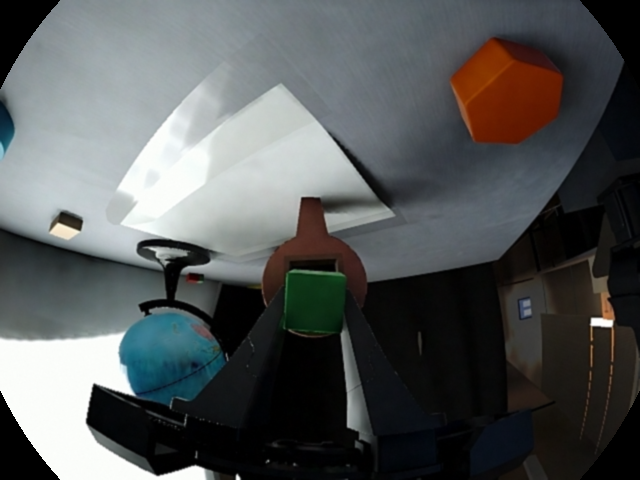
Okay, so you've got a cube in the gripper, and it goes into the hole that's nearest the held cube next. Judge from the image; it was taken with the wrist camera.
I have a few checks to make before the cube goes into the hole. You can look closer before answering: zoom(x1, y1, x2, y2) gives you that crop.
zoom(260, 210, 410, 360)
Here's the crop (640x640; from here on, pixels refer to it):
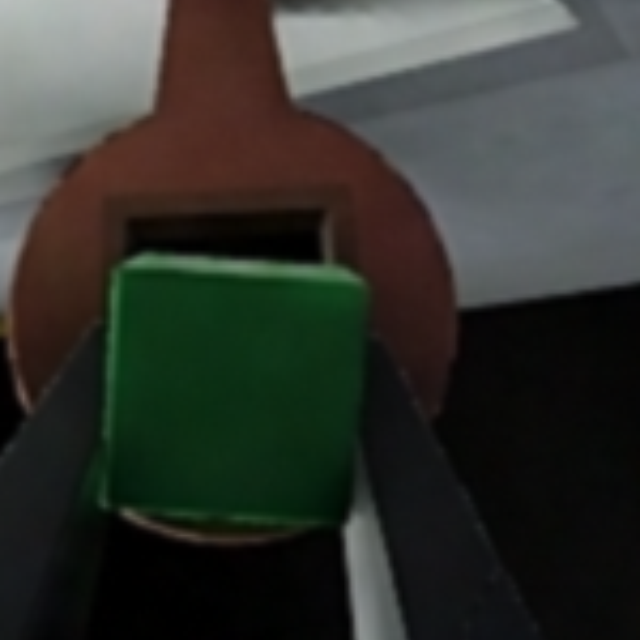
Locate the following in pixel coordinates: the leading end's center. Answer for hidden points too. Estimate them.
(237, 362)
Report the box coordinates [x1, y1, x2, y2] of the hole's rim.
[124, 207, 344, 422]
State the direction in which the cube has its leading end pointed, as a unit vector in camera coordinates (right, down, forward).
[0.00, 0.07, 1.00]
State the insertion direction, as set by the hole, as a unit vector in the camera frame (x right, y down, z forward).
[-0.01, 0.30, 0.95]
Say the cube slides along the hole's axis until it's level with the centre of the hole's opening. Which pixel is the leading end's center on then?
(237, 366)
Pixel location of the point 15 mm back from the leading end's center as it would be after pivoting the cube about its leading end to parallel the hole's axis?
(237, 351)
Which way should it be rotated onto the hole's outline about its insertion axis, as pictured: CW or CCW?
CCW
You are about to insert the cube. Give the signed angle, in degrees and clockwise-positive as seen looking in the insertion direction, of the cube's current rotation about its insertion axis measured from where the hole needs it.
+6.8°
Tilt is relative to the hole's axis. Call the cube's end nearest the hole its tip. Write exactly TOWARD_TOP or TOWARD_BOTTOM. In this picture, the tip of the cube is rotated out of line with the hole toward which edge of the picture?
TOWARD_TOP
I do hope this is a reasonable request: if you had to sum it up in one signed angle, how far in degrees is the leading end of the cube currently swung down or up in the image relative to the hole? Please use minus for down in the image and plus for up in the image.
+13.5°
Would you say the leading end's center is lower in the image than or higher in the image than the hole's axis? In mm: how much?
7.3 mm lower
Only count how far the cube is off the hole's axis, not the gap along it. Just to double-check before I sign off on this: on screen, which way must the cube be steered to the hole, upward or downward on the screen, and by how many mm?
Upward, 7.3 mm
